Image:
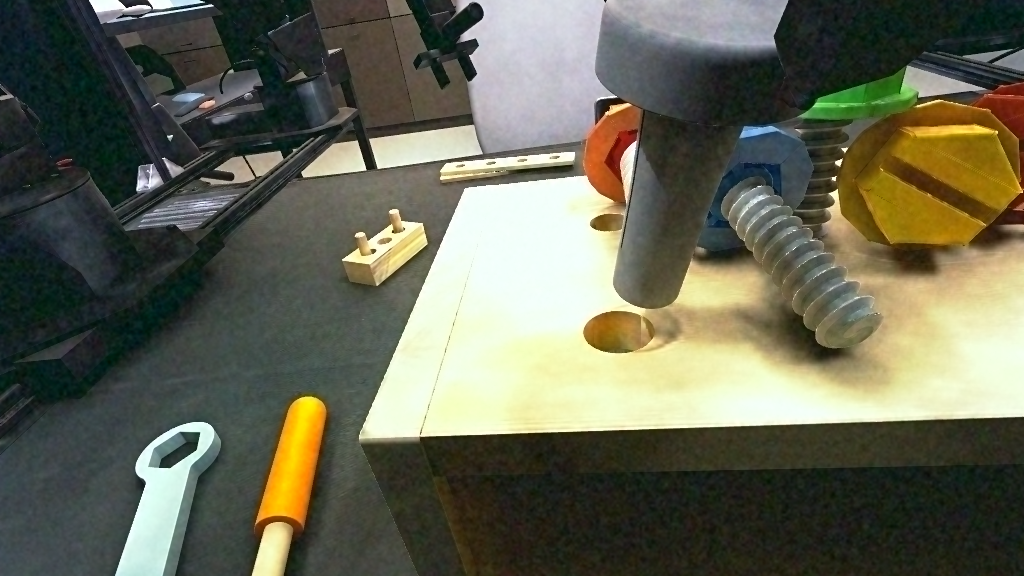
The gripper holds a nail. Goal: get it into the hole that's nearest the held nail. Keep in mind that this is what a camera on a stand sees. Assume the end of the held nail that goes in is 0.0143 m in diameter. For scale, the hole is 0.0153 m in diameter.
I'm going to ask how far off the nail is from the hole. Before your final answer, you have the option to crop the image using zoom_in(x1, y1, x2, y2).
zoom_in(440, 50, 840, 450)
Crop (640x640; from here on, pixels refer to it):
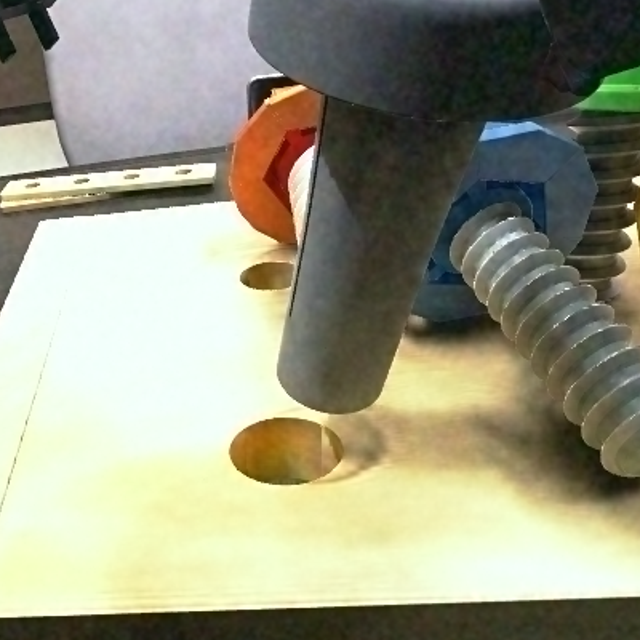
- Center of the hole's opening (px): x=285, y=449
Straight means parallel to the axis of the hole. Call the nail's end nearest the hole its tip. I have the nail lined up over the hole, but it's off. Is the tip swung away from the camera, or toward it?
Away from the camera.
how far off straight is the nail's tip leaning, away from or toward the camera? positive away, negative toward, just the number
+11°
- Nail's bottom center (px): x=328, y=377
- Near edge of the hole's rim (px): x=284, y=485
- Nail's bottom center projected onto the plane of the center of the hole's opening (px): x=329, y=435
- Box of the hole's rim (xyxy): [230, 417, 341, 485]
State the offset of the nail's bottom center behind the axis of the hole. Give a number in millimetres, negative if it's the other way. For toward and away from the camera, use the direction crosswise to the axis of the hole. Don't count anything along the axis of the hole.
3.0
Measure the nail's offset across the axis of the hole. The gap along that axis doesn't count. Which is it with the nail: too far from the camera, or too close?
Too far from the camera, 3.0 mm.
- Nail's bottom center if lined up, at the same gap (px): x=282, y=390
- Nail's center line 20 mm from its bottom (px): x=361, y=255
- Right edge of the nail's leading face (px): x=382, y=382
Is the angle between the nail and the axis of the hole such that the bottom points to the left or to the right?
Left
